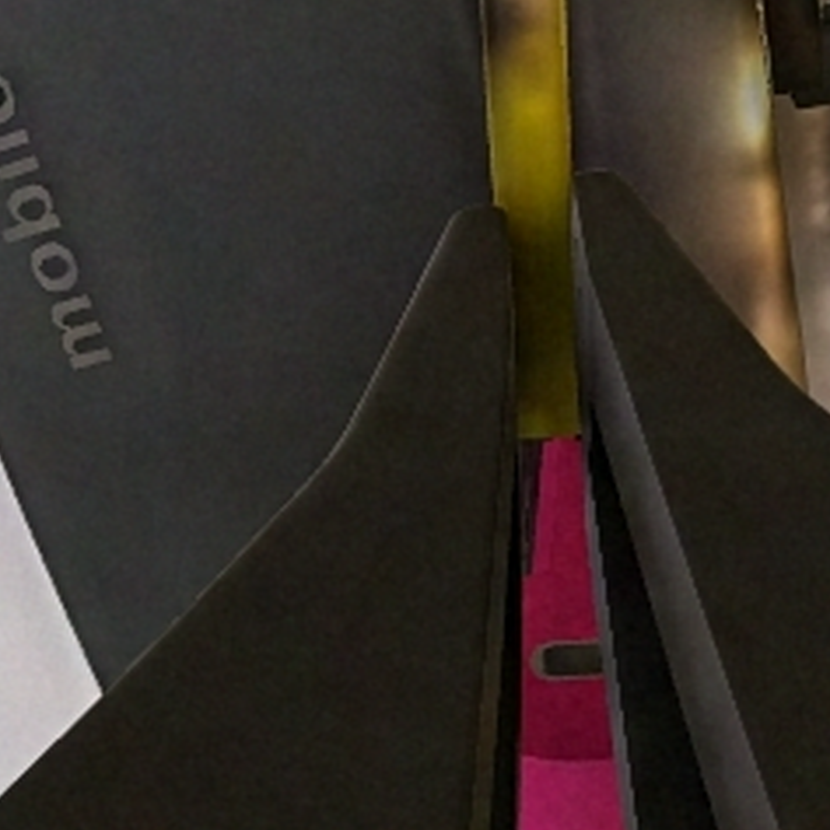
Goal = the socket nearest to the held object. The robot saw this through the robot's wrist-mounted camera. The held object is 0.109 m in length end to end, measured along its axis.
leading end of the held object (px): [547, 429]
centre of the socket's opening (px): [581, 659]
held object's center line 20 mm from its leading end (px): [540, 211]
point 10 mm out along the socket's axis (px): [577, 570]
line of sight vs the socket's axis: 44 degrees
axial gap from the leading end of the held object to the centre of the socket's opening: 23.8 mm
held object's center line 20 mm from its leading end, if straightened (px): [533, 194]
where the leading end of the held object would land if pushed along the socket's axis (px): [560, 656]
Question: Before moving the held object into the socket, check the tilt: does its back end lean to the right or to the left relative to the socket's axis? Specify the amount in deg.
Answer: 1 degree right
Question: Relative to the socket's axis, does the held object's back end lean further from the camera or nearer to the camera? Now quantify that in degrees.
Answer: 6 degrees nearer
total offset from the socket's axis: 1.6 mm
